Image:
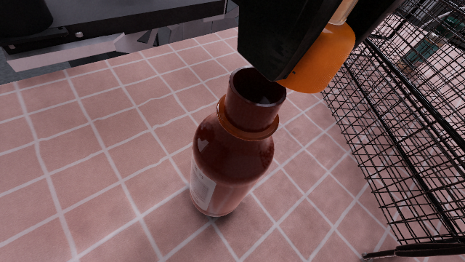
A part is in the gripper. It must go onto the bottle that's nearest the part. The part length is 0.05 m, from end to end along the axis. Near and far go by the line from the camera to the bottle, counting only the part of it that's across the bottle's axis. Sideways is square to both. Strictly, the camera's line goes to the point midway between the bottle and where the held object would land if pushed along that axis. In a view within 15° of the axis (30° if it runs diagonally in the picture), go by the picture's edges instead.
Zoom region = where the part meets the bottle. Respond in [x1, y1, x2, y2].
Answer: [160, 0, 360, 200]
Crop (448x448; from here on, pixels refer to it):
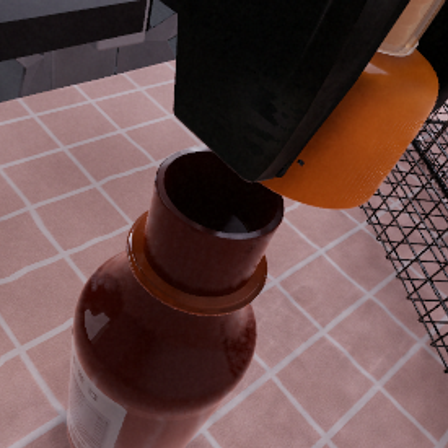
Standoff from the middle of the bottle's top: 5.4 mm
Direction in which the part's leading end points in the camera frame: [-0.27, 0.59, 0.76]
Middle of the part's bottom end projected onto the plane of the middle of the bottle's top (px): (283, 174)
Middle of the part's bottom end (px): (295, 151)

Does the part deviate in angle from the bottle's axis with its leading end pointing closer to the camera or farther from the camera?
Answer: Closer

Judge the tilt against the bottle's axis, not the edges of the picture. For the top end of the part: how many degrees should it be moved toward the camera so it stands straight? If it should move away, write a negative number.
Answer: +4°
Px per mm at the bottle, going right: 5.4

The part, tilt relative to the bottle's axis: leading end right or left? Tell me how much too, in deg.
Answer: 3 degrees left
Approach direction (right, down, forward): [-0.19, 0.57, 0.80]
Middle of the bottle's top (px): (221, 189)

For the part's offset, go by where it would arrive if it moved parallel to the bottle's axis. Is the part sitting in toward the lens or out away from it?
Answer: out

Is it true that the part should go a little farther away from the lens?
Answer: No
